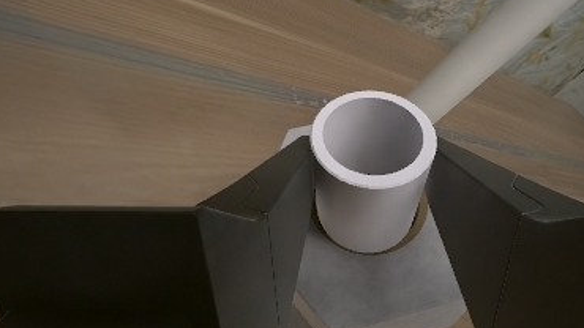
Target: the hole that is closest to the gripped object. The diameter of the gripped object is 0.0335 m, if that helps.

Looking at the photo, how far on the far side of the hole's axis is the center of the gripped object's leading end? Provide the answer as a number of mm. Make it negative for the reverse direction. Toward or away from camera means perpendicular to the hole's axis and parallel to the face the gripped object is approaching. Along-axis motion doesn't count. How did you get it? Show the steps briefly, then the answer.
Leading end at (364, 205), hole at (366, 195)
Gap along the axis ≈ 2.6 mm
Pushed straight in, it lands at (364, 209)
Its miss has a component of 14.2 px to the near side
Scale that way ≈ 2.48 px/mm
Offset = 14.2 / 2.48 = 5.7 mm
Answer: -5.7
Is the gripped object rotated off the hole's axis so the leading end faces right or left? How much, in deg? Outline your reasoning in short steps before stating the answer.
Leading end at (364, 205)
30 mm back along its center line: (369, 156)
If it were straight, that would be at (367, 156)
The difference has a component of 2.2 px right
At about 3.48 px/mm, that's 2.2 / 3.48 = 0.6 mm
Its tail end leans asin(0.6 / 30) = 1° that way, so its leading end points left
Answer: left, 1 degree
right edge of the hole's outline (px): (420, 200)
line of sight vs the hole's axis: 29 degrees
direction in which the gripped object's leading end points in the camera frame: [0.04, 0.67, 0.74]
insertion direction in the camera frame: [0.06, 0.67, 0.74]
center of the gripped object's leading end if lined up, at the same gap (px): (367, 191)
